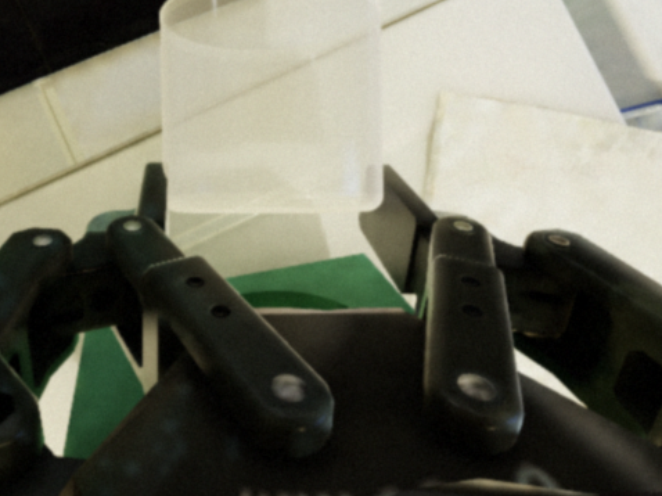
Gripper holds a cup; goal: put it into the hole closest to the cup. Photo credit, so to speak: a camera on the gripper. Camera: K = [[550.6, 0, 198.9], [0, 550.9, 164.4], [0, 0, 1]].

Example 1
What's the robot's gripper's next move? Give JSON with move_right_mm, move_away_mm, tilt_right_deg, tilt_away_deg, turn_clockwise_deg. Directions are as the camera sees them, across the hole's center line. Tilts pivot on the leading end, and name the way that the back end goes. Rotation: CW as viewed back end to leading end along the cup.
{"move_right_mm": -7.4, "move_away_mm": -17.5, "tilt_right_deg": -6, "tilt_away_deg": -24, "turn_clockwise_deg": 0}
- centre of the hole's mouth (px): [262, 355]
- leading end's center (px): [270, 211]
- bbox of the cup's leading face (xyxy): [166, 209, 378, 213]
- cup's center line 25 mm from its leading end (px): [269, 126]
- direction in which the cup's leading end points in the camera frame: [0.00, 0.99, -0.10]

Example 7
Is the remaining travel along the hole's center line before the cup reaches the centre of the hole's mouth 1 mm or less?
no
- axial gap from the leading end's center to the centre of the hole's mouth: 0.0350 m
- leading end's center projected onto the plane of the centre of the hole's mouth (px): [283, 317]
